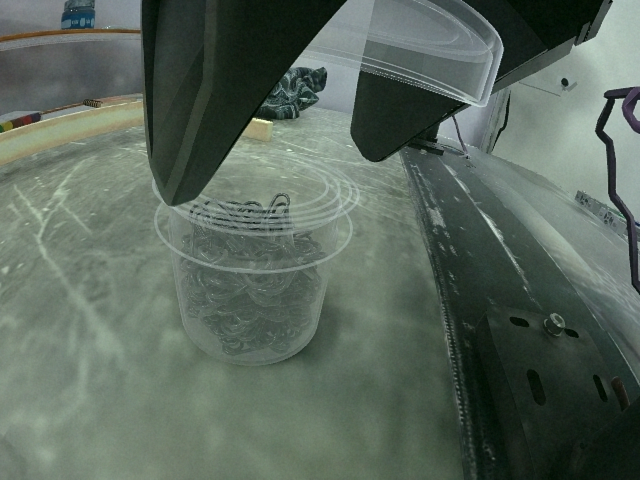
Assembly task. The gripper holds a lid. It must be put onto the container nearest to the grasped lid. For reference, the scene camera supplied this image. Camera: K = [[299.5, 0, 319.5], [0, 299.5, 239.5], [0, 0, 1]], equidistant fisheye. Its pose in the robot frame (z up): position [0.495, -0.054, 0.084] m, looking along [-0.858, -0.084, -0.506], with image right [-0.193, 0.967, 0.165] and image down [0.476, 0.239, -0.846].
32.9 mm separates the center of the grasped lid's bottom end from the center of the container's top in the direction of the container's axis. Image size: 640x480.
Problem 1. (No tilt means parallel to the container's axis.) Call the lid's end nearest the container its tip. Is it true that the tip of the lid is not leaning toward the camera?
Yes
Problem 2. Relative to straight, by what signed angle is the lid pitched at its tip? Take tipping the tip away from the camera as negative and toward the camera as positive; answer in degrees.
-2.5°
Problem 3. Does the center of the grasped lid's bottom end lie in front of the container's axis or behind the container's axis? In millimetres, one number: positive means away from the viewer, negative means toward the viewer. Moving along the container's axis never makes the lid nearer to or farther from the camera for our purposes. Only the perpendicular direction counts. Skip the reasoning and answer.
-18.7
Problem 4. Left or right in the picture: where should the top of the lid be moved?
Left
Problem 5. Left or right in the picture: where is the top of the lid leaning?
Right
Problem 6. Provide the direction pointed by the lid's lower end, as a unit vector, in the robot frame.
[-0.03, -0.05, -1.00]
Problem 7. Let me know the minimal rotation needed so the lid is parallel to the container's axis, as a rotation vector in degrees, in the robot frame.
[3, -2, 0]
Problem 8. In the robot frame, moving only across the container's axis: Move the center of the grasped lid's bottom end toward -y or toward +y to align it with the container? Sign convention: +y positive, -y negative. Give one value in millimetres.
-19.5
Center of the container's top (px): [257, 174]
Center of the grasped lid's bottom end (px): [338, 62]
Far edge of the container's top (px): [265, 152]
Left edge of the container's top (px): [176, 167]
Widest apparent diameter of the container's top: 171 px
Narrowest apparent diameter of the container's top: 60 px
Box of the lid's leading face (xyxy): [186, 40, 485, 109]
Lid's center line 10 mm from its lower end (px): [349, 17]
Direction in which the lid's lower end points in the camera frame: [-0.21, 0.82, 0.54]
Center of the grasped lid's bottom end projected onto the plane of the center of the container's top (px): [312, 208]
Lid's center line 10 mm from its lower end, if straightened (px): [347, 16]
